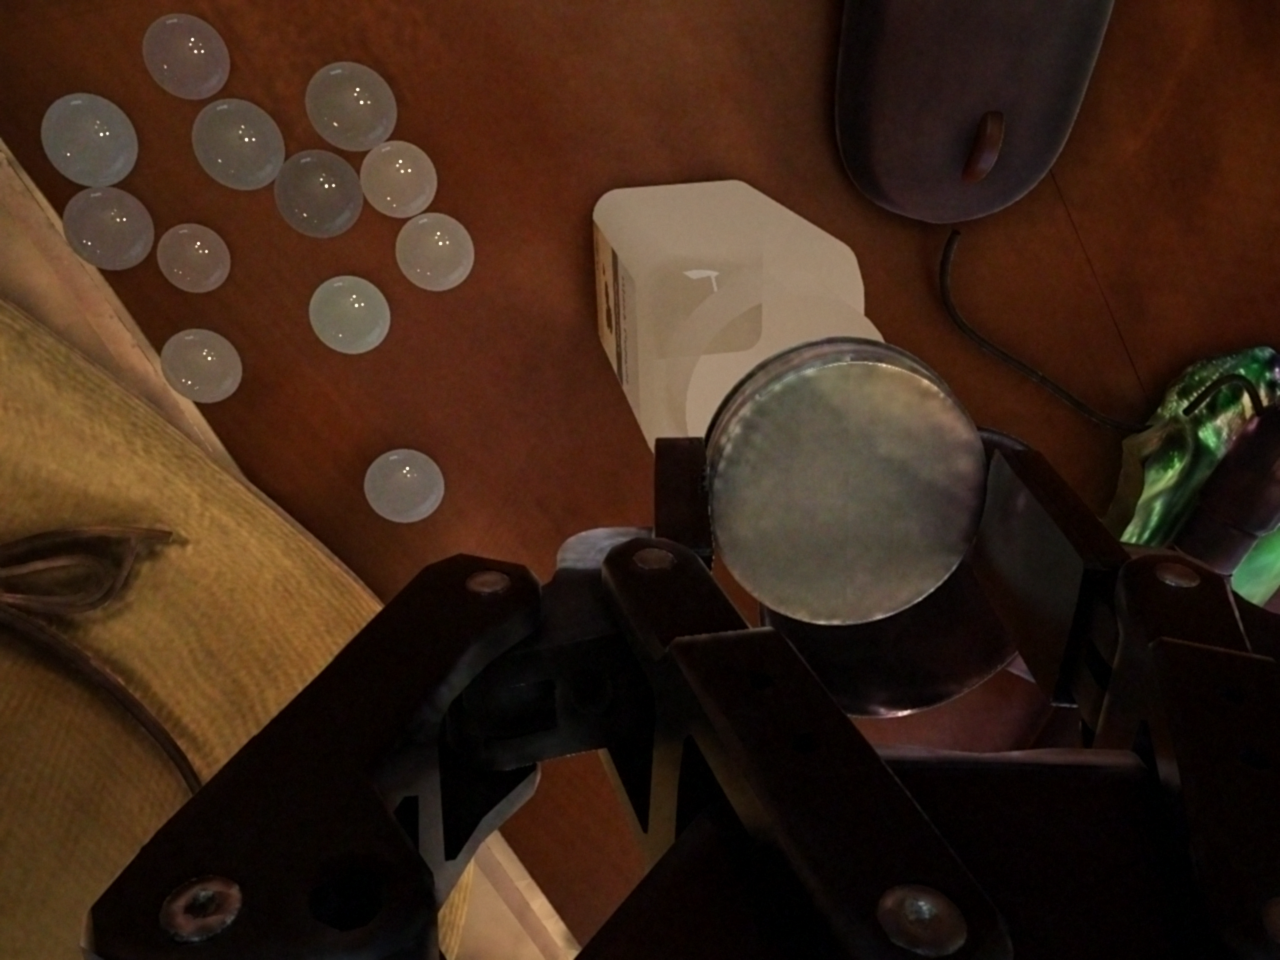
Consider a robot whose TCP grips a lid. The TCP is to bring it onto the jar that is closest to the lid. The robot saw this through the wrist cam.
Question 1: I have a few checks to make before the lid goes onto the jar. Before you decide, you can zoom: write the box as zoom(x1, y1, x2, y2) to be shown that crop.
zoom(590, 230, 1050, 690)
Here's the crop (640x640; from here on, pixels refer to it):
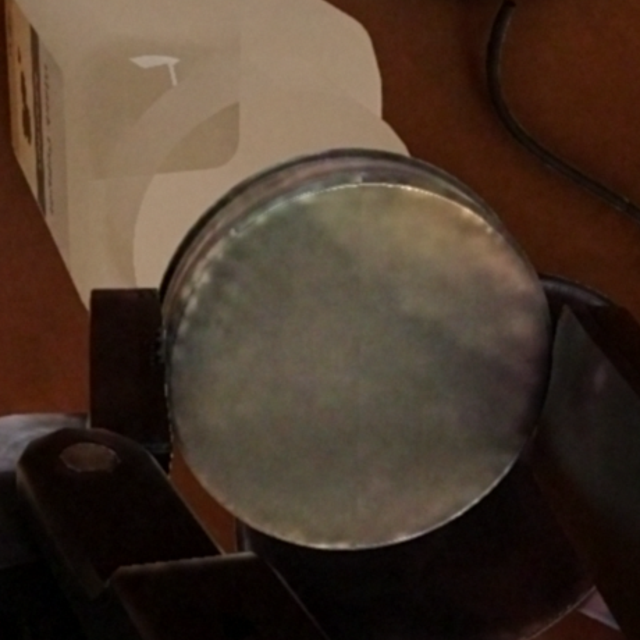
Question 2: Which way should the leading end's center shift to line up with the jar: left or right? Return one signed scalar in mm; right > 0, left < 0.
-1.1
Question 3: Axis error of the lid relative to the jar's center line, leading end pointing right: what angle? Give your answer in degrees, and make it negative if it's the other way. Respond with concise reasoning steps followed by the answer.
Leading end at (339, 339)
10 mm back along its center line: (356, 367)
If it were straight, that would be at (370, 377)
The difference has a component of 14.3 px left
At about 8.87 px/mm, that's 14.3 / 8.87 = 1.6 mm
Its tail end leans asin(1.6 / 10) = 9° that way, so its leading end points right
Final answer: 9
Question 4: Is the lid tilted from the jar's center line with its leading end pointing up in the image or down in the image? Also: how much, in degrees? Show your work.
Leading end at (339, 339)
10 mm back along its center line: (356, 367)
If it were straight, that would be at (370, 377)
The difference has a component of 9.9 px up in the image
At about 8.35 px/mm, that's 9.9 / 8.35 = 1.2 mm
Its tail end leans asin(1.2 / 10) = 7° that way, so its leading end points down in the image
Final answer: Down, 7°
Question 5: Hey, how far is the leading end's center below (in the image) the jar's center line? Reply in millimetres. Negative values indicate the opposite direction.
4.7
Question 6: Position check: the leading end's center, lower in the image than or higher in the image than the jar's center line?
Lower
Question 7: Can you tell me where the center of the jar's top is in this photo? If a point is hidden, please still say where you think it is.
(280, 239)
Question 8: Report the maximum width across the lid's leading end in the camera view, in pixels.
388 px
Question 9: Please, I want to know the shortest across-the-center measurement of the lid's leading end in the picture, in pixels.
359 px
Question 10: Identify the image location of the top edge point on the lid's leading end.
(350, 146)
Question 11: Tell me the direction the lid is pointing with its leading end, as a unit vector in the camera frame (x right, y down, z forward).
[-0.01, -0.32, 0.95]
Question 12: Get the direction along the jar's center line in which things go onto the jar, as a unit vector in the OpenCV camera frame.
[-0.17, -0.42, 0.89]
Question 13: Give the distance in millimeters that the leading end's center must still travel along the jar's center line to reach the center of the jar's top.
20.0 mm
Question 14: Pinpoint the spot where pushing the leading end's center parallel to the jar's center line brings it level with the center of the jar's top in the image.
(286, 273)
